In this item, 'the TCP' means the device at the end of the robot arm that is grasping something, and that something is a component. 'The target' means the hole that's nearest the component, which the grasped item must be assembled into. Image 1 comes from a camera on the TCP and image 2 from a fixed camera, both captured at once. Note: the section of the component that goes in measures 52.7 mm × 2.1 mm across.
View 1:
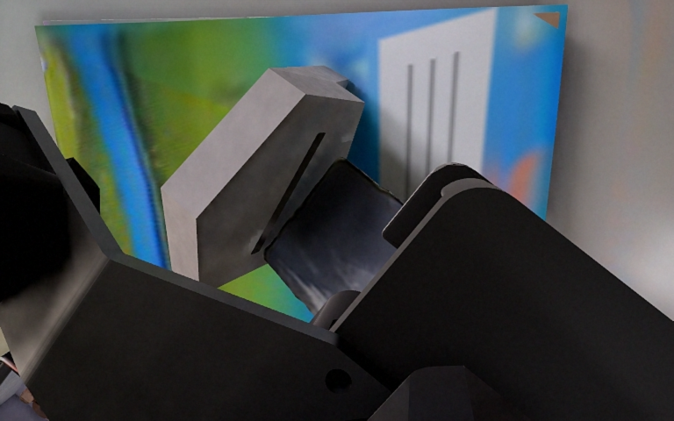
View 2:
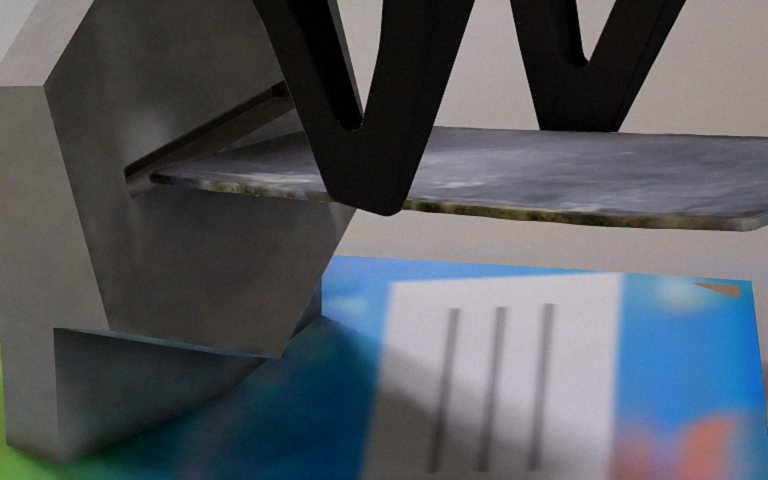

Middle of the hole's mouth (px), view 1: (286, 196)
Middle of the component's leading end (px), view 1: (297, 206)
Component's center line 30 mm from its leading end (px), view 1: (355, 258)
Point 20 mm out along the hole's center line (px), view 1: (326, 228)
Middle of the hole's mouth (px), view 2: (223, 130)
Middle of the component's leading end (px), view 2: (239, 151)
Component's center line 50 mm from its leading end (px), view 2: (433, 162)
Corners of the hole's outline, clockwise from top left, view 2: (122, 167), (309, 65), (317, 96), (131, 200)
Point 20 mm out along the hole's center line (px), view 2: (301, 129)
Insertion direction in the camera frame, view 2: [-0.77, -0.02, 0.63]
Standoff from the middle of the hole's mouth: 4.4 mm
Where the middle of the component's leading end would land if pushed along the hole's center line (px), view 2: (222, 151)
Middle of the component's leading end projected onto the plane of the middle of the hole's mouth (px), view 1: (289, 199)

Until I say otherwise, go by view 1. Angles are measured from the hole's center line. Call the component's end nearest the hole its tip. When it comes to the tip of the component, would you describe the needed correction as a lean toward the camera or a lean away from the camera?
Away

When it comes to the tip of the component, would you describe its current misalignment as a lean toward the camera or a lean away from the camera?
Toward

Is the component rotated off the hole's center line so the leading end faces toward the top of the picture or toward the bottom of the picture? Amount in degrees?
Up, 3°

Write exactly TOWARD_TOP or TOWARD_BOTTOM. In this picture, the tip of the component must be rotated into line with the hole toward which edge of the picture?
TOWARD_BOTTOM

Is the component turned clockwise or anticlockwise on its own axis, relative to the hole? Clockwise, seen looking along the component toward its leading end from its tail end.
Clockwise

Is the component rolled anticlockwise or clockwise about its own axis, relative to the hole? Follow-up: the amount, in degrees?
Clockwise, 9°

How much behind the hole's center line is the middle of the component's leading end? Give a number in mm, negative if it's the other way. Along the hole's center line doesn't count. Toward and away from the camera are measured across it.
4.1
